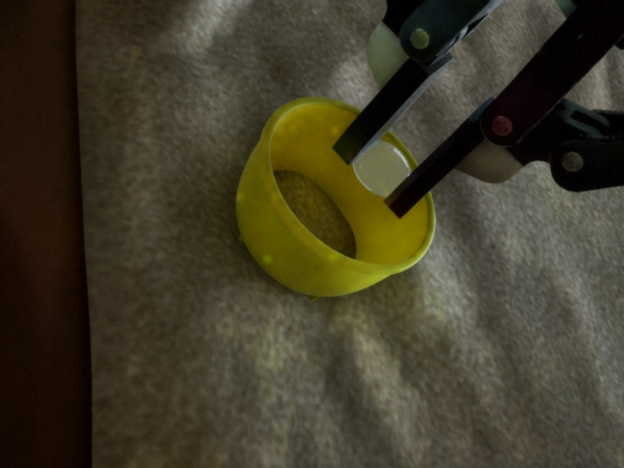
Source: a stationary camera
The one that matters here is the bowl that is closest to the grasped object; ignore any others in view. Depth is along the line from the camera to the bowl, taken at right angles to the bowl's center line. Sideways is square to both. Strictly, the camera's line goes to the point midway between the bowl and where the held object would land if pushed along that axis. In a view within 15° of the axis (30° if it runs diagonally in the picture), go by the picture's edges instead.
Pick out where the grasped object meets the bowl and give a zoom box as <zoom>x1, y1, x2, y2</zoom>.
<zoom>240, 0, 580, 340</zoom>
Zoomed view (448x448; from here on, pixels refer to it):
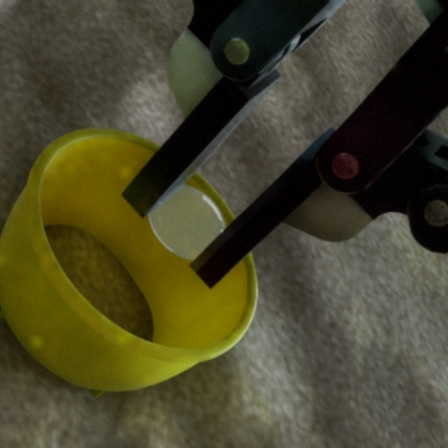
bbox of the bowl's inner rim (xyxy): [41, 135, 249, 347]
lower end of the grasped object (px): (179, 229)
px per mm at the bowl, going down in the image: 4.6
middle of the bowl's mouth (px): (149, 237)
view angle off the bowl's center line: 49.6 deg

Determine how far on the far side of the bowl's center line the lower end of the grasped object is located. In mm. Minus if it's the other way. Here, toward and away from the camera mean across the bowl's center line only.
6.2
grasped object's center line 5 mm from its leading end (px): (191, 217)

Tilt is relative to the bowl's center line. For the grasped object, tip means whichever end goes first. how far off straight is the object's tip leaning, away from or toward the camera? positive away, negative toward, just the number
+1.7°

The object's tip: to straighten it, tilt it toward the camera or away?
Toward, by 1.7°.
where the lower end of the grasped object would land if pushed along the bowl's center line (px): (173, 235)
